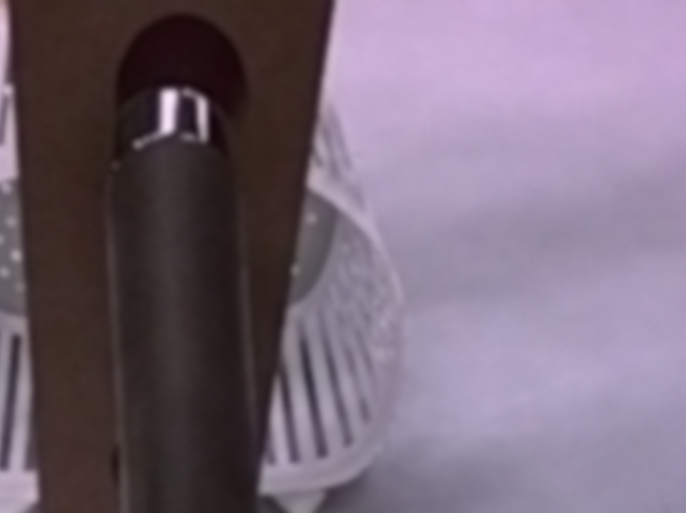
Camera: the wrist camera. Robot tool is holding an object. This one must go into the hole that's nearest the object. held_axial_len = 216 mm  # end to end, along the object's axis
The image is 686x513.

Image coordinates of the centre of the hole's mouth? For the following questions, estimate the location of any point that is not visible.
[182, 99]
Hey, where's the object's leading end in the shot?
[170, 145]
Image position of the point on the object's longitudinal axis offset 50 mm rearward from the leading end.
[190, 455]
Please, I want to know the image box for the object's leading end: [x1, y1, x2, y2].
[105, 79, 234, 203]
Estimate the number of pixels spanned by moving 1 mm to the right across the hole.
6.7
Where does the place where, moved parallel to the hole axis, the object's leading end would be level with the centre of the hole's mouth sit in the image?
[165, 96]
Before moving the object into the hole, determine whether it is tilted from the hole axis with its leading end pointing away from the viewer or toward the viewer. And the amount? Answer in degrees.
Toward, 16.1°
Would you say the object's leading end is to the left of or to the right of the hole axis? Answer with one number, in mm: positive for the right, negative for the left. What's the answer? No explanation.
-2.4
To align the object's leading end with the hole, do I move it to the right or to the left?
Right
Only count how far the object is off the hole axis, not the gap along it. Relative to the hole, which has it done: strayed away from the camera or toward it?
toward
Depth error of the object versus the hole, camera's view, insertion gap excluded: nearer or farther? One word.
nearer
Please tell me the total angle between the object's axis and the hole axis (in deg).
16.2°
